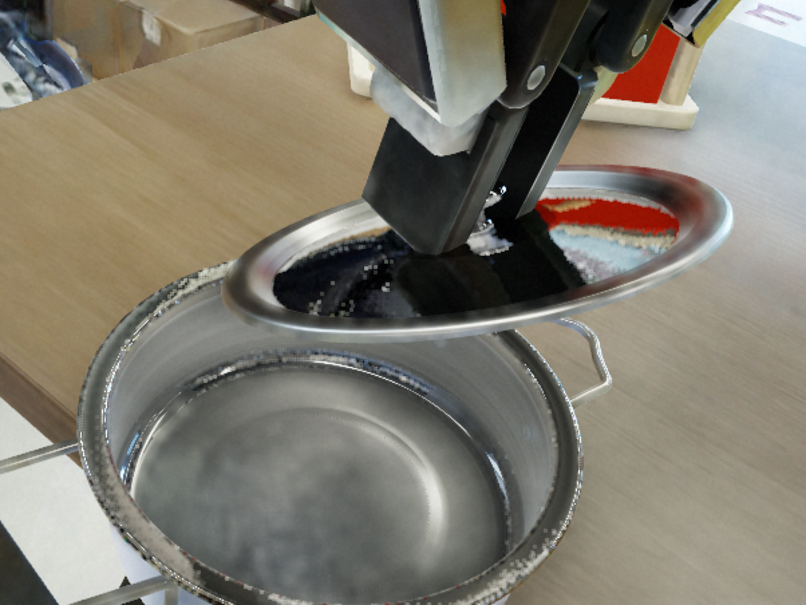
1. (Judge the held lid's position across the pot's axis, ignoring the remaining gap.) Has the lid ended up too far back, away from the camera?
Yes

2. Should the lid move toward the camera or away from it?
toward

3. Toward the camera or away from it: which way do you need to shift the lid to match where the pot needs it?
Toward

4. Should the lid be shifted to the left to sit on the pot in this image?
Yes

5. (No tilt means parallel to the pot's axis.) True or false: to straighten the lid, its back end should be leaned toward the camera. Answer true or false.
true

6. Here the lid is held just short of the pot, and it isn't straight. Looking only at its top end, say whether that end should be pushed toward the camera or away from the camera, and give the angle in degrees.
Toward the camera, 16°

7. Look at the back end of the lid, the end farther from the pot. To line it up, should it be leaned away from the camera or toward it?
Toward it

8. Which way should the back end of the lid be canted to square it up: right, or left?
It should be canted right.

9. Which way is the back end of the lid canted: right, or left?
It's canted left.

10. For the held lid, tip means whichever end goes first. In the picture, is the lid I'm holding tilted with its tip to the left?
No
